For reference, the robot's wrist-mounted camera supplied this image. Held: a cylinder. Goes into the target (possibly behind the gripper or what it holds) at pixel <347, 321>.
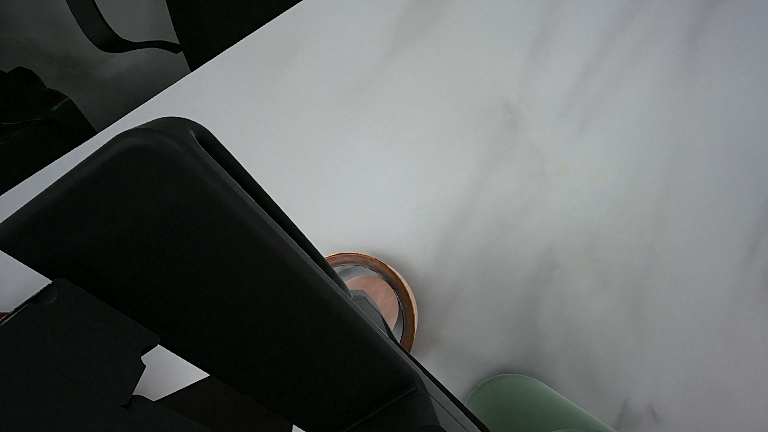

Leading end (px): (366, 307)
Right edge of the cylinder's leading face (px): (398, 308)
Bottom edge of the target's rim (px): (346, 383)
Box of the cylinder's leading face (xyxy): [336, 275, 398, 340]
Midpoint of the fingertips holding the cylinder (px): (324, 324)
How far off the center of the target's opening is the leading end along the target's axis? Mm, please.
Hard to tell from nearly end-on: about 0 to 17 mm. A side view would help.
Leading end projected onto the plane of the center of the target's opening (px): (368, 306)
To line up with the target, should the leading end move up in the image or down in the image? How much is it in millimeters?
Down, 10 mm
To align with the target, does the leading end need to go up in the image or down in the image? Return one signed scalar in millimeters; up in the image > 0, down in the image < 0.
-10
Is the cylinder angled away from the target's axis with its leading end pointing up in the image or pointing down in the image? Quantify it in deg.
Up, 7 degrees
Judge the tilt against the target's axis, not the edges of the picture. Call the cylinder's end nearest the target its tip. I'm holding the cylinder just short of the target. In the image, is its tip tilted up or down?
Up
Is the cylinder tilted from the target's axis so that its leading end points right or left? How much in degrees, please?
Right, 3 degrees
